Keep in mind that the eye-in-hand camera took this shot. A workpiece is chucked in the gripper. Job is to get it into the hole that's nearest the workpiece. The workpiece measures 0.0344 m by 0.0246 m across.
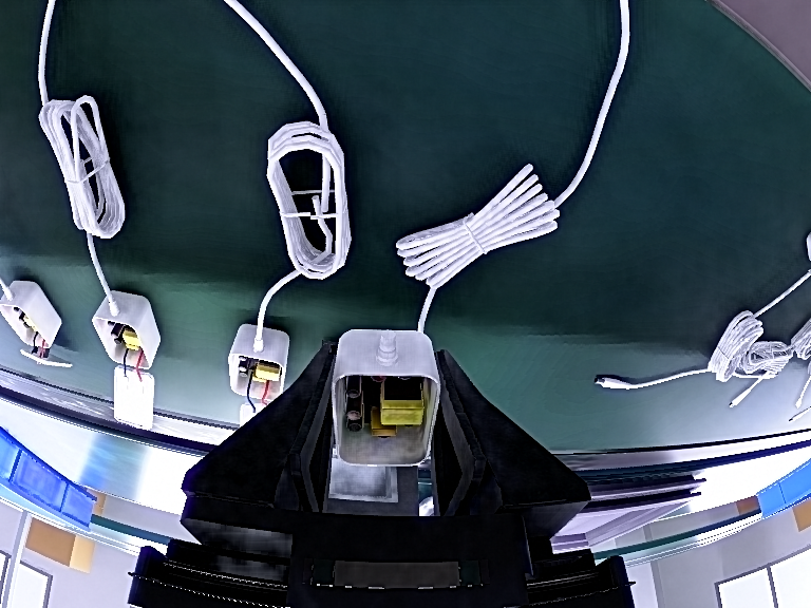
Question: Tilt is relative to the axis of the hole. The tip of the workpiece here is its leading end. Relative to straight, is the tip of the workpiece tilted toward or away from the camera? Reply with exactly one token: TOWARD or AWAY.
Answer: TOWARD
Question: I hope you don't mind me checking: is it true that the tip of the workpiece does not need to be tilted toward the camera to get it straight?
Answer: Yes
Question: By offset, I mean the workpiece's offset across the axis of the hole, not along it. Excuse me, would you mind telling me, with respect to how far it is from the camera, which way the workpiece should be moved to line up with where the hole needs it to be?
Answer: Farther from the camera
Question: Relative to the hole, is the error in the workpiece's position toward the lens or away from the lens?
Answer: Toward the lens
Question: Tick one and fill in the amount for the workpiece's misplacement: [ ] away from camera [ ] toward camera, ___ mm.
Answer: Toward camera, 4 mm
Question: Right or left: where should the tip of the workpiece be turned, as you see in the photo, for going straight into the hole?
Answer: left
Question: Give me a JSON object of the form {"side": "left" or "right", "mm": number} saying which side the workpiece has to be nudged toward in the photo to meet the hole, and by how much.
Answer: {"side": "left", "mm": 5}
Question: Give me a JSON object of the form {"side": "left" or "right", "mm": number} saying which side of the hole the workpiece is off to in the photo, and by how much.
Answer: {"side": "right", "mm": 5}
